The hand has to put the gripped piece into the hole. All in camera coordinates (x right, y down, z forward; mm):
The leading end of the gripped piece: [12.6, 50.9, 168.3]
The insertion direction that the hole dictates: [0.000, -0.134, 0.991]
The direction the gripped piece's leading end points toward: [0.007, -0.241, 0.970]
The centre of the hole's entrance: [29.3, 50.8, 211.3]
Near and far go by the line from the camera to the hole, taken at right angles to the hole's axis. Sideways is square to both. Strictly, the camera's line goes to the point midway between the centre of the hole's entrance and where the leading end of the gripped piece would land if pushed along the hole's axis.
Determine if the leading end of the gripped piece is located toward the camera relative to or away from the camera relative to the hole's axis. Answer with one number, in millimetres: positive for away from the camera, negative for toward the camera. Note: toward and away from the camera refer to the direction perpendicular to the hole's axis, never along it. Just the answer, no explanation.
-10
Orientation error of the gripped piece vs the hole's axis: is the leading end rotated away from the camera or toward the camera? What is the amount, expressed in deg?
Toward, 6°
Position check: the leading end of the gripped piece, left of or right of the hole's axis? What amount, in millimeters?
Left, 15 mm
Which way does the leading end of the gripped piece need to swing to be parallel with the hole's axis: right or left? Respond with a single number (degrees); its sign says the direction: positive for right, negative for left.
-2
